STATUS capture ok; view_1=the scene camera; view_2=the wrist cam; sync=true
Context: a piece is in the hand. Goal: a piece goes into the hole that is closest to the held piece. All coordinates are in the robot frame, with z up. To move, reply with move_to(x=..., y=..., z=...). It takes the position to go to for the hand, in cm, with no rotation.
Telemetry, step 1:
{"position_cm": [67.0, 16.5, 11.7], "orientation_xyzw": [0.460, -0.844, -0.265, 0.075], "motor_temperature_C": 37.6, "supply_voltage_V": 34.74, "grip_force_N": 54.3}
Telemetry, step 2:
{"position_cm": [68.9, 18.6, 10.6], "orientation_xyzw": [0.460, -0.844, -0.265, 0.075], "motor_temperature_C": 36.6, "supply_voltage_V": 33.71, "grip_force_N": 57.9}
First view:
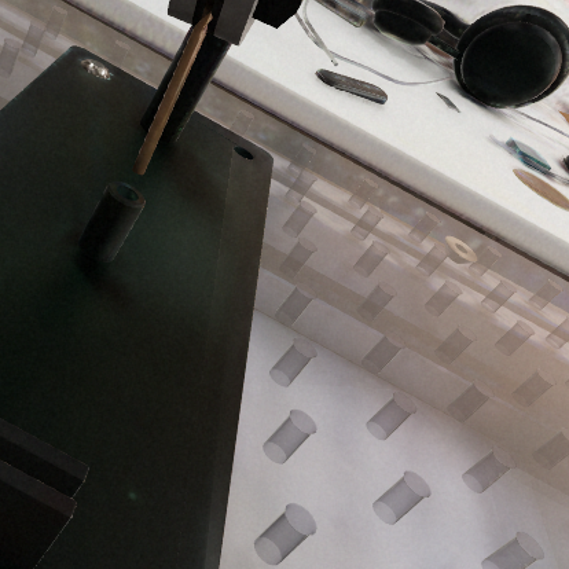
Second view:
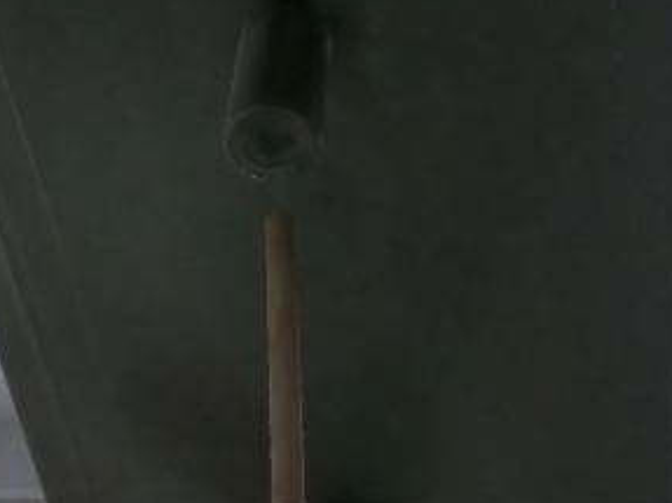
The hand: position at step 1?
[67.0, 16.5, 11.7]
